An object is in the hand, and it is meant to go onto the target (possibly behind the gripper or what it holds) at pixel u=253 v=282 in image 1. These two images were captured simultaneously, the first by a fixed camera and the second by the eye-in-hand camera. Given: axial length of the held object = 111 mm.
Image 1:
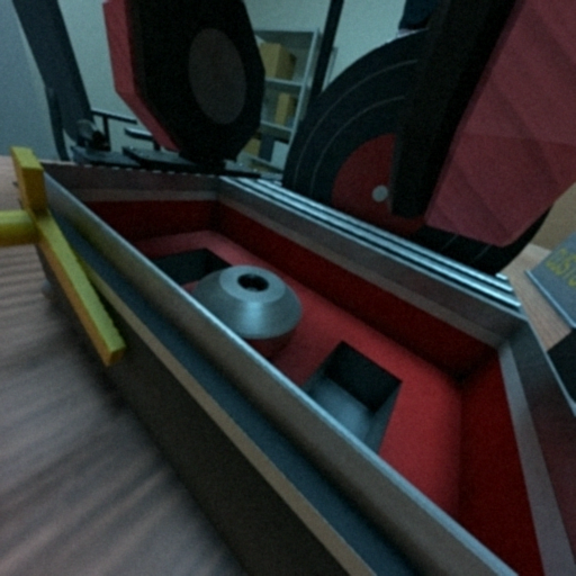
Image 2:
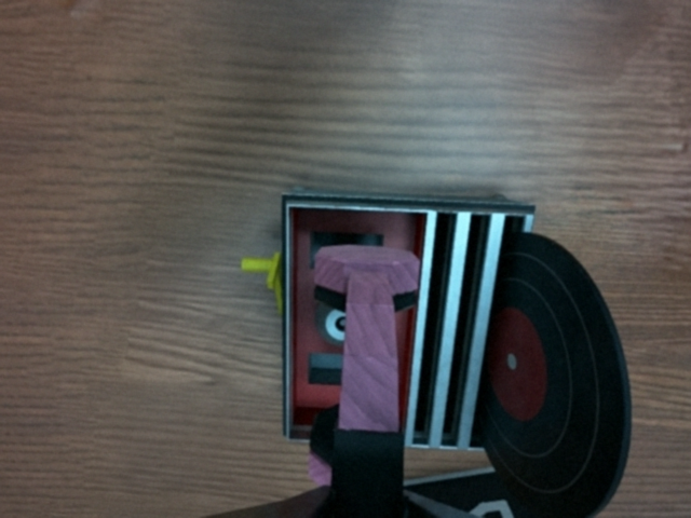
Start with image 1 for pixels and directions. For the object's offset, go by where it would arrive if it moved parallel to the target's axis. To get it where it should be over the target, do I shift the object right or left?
left

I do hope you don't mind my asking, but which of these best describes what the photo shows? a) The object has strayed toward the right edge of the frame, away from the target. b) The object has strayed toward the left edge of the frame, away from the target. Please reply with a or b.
a

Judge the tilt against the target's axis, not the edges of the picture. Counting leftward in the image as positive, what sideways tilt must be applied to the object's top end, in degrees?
-4°

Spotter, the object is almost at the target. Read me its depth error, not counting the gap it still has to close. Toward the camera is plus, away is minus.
-9.8 mm

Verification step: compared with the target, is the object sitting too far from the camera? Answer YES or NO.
YES

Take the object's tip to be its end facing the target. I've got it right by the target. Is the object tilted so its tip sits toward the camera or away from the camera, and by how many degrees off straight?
Tip toward the camera, 2°

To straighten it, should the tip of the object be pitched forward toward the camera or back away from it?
The tip should be pitched back away from the camera.

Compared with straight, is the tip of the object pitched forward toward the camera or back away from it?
The tip is pitched forward toward the camera.
